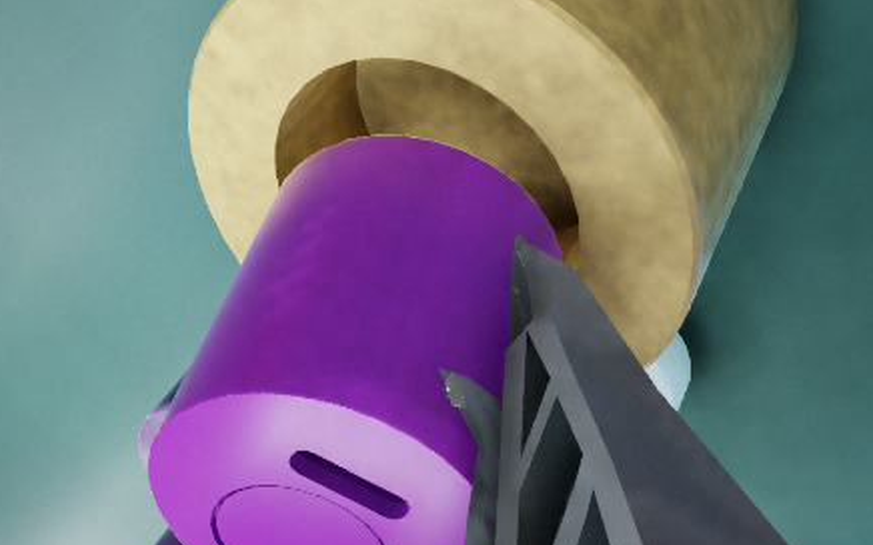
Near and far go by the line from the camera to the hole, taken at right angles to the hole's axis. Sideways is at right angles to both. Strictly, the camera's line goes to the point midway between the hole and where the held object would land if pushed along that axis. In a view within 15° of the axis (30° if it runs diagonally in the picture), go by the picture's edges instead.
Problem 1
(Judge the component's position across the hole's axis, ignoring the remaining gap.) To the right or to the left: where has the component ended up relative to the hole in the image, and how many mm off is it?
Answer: To the right, 2.3 mm
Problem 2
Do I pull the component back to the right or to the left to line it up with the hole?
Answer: left
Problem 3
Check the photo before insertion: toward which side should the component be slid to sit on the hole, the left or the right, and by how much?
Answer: The left, 2.3 mm
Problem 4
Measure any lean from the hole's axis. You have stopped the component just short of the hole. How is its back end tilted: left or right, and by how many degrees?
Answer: Right, 11°
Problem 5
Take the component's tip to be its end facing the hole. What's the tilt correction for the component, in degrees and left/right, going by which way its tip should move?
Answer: 11° right
